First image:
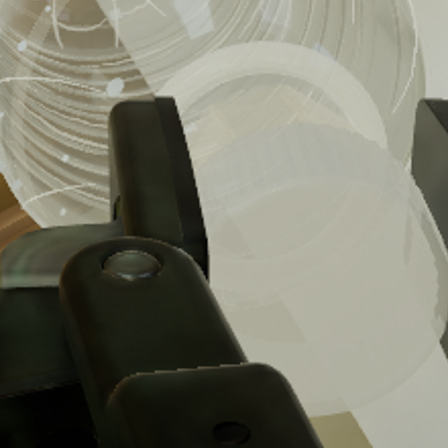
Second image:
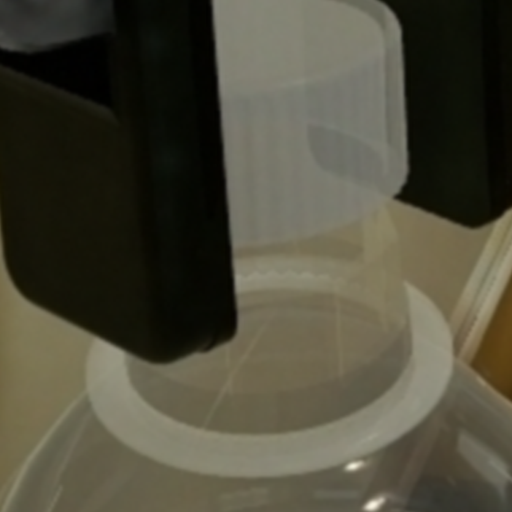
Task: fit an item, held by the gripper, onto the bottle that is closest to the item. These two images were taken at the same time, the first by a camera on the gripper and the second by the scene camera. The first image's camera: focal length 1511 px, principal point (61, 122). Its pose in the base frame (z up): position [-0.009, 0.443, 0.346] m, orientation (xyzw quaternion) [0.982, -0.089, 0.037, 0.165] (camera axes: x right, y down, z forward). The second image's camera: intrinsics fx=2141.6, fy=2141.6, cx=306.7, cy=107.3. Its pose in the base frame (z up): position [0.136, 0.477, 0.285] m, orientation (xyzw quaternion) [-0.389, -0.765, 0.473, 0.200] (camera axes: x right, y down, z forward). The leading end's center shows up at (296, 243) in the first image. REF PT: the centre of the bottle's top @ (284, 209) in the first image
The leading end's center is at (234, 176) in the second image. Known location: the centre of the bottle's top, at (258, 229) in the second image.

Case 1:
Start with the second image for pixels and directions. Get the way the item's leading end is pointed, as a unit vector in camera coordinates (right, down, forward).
[0.04, 0.93, 0.36]
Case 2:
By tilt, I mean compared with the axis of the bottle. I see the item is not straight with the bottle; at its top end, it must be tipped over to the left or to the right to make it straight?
It must be tipped to the left.
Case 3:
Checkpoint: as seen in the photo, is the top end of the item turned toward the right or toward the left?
right
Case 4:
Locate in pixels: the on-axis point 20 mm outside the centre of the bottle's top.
(240, 15)
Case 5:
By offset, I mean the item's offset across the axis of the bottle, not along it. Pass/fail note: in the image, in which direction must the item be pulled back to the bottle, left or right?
Right
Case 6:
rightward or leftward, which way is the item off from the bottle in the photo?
leftward
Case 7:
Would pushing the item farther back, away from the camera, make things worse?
Yes
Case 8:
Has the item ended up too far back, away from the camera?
Yes
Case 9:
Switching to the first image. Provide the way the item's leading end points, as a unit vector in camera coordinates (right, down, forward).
[0.00, -0.39, 0.92]
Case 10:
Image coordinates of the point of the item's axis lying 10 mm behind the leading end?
(310, 287)
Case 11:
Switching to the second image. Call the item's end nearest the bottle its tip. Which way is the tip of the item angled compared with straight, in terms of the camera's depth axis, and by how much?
Toward the camera, 7°
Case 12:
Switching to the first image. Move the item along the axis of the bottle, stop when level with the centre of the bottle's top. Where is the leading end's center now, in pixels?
(286, 227)
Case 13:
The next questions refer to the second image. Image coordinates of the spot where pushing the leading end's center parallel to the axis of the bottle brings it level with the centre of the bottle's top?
(238, 222)
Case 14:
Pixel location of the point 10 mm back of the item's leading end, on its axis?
(227, 64)
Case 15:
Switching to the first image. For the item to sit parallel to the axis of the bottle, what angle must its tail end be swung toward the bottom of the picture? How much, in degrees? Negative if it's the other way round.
-4
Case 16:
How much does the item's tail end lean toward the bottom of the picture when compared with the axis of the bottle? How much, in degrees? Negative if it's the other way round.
4
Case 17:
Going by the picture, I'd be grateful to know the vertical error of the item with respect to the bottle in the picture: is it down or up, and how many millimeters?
Down, 2.2 mm
